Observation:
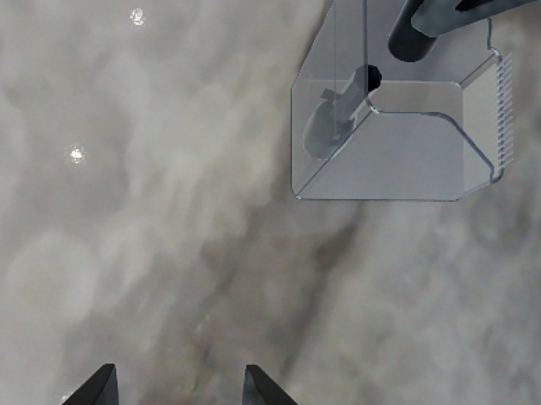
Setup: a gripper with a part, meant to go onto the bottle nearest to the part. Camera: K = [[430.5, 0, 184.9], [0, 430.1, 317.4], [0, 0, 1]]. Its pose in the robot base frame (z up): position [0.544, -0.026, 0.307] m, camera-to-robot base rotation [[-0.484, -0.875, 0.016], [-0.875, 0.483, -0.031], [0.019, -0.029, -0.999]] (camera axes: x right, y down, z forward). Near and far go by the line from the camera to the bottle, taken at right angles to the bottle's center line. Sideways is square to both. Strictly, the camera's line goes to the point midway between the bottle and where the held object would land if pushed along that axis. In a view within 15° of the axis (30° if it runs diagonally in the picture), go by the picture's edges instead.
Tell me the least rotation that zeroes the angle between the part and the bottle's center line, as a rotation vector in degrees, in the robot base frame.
[0, -10, 0]

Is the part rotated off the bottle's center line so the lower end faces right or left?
Right

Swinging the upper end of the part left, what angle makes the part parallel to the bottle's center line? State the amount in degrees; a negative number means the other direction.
-10

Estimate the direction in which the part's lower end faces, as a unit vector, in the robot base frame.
[-0.18, -0.01, -0.98]

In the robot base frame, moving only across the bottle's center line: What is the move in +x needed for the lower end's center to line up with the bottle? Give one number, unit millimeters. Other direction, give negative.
5.0

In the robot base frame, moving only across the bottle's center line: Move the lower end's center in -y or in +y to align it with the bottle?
+y

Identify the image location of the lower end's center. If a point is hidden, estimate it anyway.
(409, 43)

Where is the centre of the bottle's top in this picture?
(367, 77)

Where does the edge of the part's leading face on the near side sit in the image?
(397, 59)

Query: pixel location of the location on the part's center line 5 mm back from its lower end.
(414, 34)

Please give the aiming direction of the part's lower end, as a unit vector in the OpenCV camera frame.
[0.08, 0.18, 0.98]

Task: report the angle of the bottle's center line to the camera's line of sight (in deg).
37

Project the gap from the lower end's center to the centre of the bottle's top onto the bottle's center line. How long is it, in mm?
32.2 mm

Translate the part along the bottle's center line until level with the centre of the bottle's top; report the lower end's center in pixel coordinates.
(377, 82)

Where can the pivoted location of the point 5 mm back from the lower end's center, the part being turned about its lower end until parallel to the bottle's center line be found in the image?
(415, 36)
